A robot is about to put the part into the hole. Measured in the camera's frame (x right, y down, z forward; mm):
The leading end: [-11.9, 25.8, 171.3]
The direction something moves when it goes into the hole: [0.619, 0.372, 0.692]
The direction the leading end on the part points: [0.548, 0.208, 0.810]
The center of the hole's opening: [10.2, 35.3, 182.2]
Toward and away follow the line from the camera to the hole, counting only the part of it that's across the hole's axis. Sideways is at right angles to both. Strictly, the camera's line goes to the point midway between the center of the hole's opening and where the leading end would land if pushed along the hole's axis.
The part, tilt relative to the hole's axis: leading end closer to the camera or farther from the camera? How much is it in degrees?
farther, 9°

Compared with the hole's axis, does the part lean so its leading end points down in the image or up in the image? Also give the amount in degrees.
up, 8°

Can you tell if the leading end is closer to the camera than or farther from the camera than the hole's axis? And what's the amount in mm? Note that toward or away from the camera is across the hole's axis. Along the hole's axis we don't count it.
farther, 9 mm
